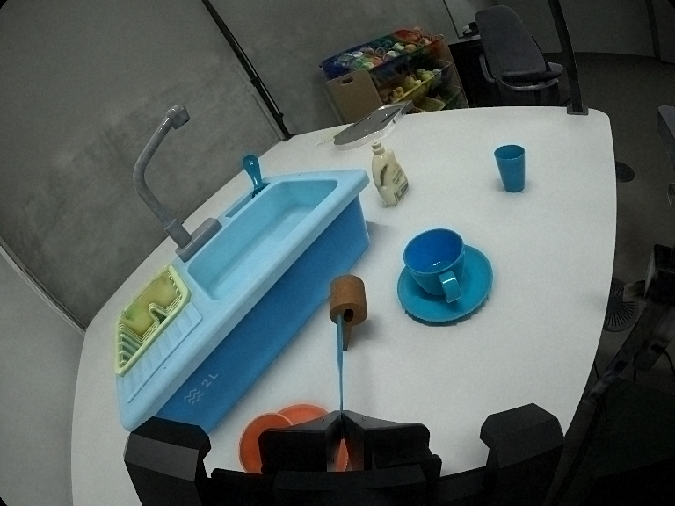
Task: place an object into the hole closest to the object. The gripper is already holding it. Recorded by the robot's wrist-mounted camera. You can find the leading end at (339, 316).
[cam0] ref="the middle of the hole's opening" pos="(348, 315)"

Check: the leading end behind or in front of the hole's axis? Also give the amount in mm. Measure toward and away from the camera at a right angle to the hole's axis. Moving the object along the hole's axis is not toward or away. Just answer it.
in front, 1.7 mm

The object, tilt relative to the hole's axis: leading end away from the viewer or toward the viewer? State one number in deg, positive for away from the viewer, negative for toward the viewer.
0

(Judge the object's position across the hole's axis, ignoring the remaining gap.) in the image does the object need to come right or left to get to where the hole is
right

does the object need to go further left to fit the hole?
no

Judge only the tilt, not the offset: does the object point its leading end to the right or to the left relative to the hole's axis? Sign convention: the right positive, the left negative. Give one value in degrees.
0

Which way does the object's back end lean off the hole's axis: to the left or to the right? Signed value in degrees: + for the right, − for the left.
0
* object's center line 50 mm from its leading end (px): (340, 368)
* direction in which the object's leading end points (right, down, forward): [-0.01, -0.63, 0.78]
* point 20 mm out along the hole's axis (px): (349, 334)
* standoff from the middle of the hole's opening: 1.6 mm
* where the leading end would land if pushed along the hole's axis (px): (339, 314)
